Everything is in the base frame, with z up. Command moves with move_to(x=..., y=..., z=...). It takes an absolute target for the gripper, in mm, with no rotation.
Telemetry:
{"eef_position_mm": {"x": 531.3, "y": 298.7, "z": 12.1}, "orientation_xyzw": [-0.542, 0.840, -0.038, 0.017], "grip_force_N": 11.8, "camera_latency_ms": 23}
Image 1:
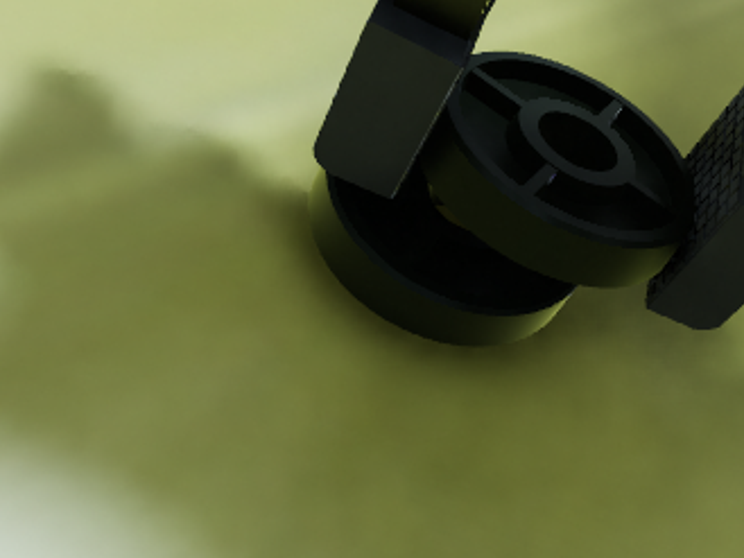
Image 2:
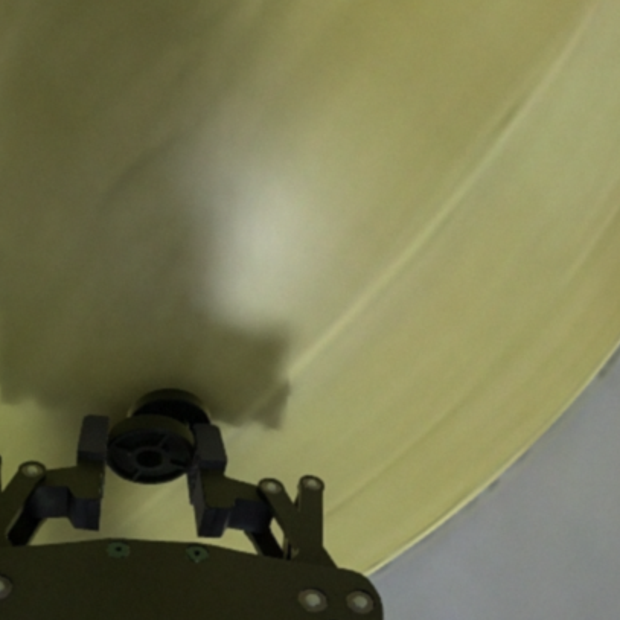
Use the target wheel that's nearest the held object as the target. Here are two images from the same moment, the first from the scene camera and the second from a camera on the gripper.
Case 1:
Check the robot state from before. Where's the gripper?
{"x": 531.3, "y": 298.7, "z": 12.1}
